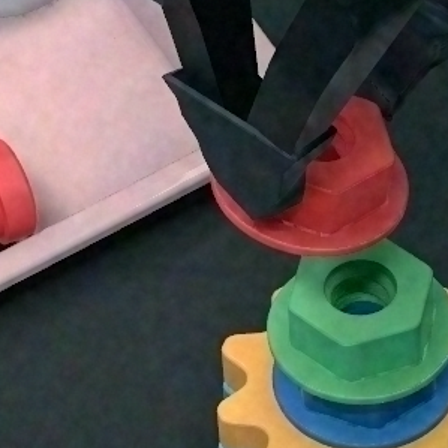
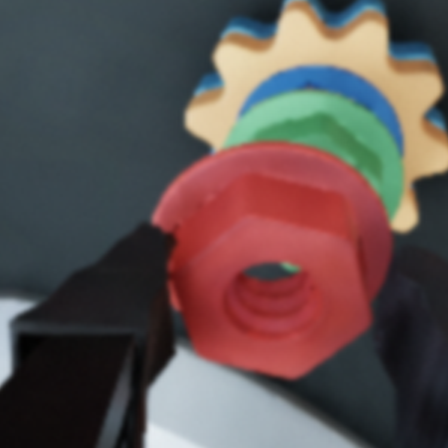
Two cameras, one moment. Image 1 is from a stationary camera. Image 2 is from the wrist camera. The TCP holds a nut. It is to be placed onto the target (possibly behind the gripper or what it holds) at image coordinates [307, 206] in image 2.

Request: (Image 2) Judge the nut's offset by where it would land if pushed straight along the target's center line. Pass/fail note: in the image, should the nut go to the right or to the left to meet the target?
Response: To the right
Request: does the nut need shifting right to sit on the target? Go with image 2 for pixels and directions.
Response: yes
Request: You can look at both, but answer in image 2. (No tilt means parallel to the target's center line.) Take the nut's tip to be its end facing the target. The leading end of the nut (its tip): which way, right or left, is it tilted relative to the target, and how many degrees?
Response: Left, 7°
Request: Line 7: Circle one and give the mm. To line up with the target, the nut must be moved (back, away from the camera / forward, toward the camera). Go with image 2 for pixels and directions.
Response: Back, away from the camera, 7 mm
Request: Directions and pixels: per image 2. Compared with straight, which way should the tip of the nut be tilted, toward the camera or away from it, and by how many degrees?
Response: Away from the camera, 7°
